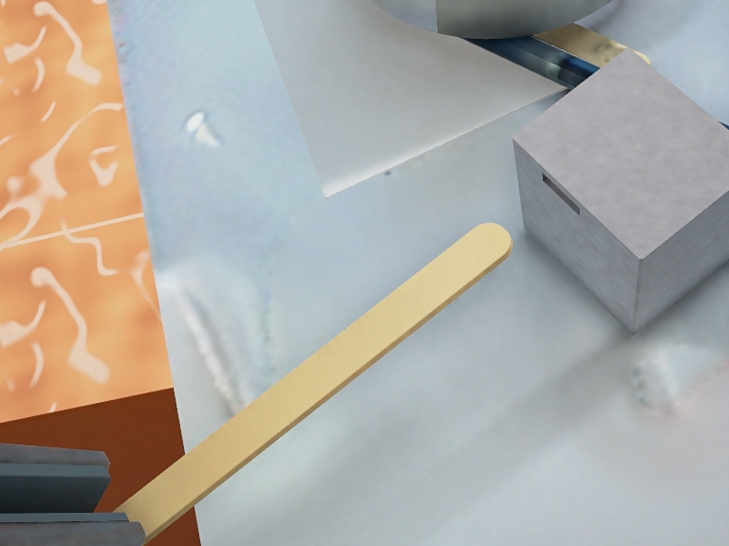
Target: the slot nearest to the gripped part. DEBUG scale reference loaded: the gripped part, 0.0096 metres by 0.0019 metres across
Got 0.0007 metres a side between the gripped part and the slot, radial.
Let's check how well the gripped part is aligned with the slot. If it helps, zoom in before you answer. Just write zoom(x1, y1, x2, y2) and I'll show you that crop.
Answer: zoom(280, 50, 610, 380)
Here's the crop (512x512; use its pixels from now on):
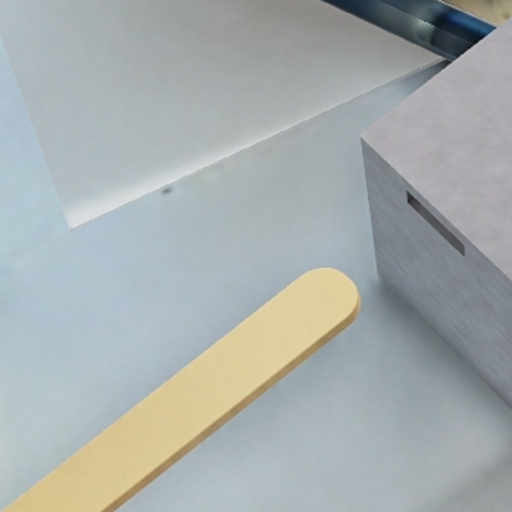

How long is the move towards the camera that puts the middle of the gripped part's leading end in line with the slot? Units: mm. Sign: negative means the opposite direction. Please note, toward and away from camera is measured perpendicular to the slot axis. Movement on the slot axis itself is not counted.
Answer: -3

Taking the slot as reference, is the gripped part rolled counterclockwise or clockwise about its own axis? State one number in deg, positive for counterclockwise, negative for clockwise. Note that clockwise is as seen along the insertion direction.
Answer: 14

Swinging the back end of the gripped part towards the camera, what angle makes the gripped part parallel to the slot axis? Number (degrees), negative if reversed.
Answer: 1

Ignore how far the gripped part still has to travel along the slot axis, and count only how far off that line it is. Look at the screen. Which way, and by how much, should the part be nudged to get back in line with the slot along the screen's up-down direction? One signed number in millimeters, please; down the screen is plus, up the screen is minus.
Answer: +1 mm

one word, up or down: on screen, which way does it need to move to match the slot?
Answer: down

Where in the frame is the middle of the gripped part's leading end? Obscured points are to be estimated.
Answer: (349, 280)

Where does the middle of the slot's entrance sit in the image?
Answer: (435, 223)

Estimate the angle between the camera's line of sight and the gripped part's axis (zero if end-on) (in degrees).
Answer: 77

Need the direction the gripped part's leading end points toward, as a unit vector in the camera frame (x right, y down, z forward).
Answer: [0.79, -0.61, 0.08]

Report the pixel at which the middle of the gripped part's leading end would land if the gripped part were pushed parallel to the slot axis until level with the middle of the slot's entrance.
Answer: (436, 212)
